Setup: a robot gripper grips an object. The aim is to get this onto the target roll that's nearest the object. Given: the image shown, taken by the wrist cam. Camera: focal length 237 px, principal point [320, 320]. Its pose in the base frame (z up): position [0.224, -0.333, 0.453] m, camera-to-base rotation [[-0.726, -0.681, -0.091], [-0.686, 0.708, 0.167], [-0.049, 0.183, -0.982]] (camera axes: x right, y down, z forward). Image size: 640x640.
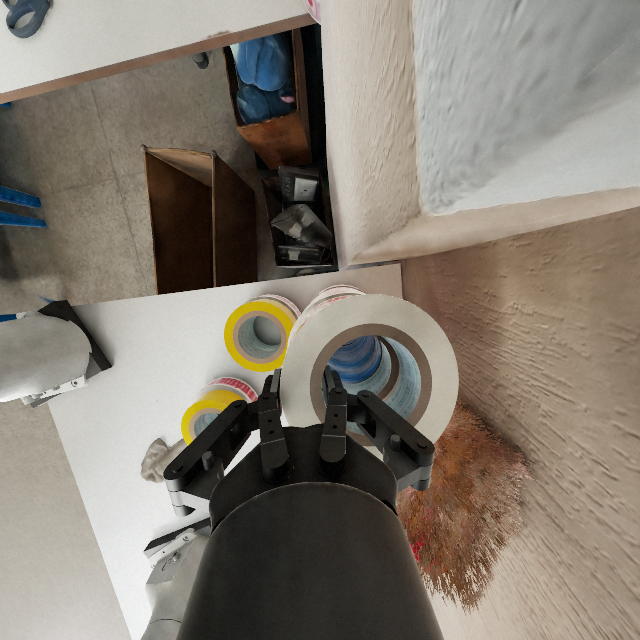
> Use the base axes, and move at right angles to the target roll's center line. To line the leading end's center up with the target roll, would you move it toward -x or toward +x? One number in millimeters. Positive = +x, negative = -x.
0.8
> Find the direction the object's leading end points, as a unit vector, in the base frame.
[0.00, 0.18, -0.98]
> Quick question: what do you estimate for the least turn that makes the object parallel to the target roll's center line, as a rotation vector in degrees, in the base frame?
[-11, 0, 0]
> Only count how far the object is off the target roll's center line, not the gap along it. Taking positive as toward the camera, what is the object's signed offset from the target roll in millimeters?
+2.5 mm
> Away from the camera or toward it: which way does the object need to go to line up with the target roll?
away
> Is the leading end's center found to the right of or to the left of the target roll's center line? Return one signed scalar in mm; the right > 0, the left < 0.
5.6
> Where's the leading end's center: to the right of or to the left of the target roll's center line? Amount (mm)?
5.6 mm right
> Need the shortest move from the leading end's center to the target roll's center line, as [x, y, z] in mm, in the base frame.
[0.8, 6.1, 0.0]
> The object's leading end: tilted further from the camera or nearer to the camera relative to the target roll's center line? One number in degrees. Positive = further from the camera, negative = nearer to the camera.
6
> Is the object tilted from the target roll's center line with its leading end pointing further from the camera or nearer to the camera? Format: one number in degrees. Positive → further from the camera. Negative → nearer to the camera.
6
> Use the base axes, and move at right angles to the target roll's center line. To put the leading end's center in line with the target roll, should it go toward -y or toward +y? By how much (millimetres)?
6.1 mm +y
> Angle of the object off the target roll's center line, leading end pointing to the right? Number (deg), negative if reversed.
-9
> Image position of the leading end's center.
[359, 371]
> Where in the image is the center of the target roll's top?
[352, 367]
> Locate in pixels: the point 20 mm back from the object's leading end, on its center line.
[365, 377]
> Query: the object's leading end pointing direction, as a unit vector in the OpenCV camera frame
[-0.07, -0.05, 1.00]
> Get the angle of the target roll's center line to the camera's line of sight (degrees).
22
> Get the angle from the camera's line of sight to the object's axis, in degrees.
20
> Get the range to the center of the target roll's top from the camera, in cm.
25.0 cm
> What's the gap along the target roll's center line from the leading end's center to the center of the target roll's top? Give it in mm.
Unclear from this far: probably 5 to 31 mm. A closer look would help.
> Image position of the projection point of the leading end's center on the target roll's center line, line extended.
[354, 375]
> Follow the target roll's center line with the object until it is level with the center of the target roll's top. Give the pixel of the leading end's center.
[357, 363]
